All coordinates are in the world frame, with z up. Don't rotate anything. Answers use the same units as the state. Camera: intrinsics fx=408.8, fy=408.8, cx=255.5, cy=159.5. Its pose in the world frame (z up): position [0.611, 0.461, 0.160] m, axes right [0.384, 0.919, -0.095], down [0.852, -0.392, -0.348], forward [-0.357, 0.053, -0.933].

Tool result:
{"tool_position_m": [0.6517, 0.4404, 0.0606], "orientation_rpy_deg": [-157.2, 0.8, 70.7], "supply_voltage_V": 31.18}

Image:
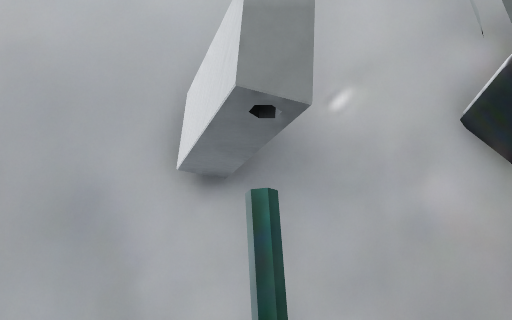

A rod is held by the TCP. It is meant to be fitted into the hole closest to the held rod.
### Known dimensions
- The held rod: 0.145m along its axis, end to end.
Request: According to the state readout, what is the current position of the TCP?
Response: [0.6517, 0.4404, 0.0606]
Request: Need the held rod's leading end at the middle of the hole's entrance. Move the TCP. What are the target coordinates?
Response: [0.6325, 0.4496, 0.0610]
